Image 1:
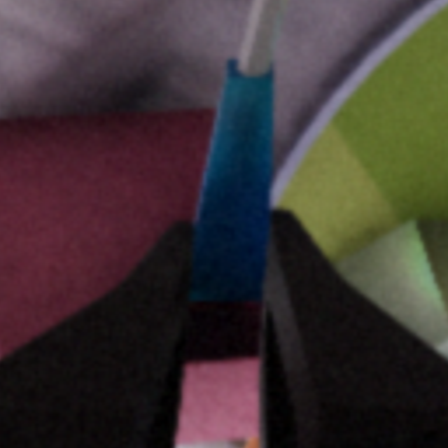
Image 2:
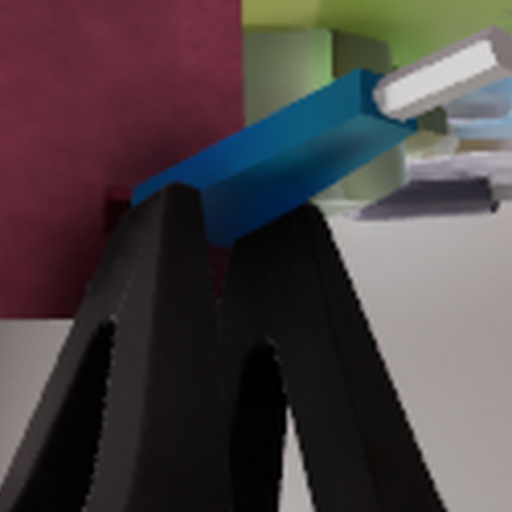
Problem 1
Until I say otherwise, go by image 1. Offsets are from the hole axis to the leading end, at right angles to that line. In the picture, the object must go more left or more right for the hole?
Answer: More left
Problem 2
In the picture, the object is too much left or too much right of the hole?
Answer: Too much right
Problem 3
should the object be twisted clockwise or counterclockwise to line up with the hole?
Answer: counterclockwise
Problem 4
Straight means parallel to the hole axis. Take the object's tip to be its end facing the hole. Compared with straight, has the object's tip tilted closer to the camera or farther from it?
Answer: Closer to the camera.
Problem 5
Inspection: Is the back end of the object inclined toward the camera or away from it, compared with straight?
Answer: The back end is inclined 13° away from the camera.
